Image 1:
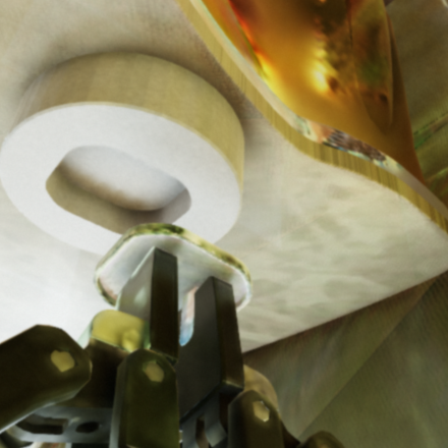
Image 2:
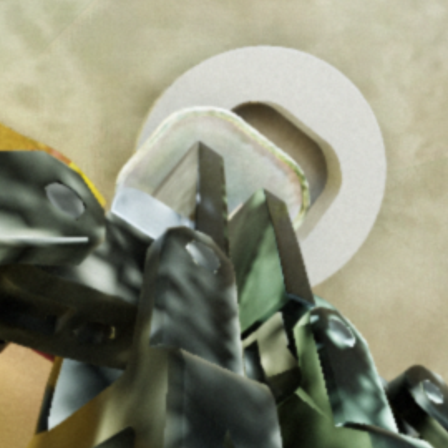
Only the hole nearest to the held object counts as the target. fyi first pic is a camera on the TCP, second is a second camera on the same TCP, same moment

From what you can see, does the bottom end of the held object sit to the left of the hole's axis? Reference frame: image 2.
Yes
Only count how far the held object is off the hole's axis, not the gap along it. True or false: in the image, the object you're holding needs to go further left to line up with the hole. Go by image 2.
False
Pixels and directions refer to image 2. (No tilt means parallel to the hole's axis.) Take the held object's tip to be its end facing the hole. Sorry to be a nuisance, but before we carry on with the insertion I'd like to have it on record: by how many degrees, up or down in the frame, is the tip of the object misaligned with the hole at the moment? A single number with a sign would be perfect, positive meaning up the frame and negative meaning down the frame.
+13°
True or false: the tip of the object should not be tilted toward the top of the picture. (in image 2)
True
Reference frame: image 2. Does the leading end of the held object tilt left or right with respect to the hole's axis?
Right
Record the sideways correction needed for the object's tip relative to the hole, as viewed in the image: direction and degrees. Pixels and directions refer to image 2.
Left, 3°
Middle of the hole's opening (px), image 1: [117, 195]
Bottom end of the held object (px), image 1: [173, 279]
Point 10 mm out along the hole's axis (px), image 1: [111, 221]
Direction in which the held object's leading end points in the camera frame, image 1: [0.10, -0.63, 0.77]
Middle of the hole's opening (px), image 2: [268, 178]
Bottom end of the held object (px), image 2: [212, 196]
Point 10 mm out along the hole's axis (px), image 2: [278, 182]
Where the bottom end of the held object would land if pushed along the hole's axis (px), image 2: [196, 179]
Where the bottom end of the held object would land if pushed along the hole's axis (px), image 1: [183, 198]
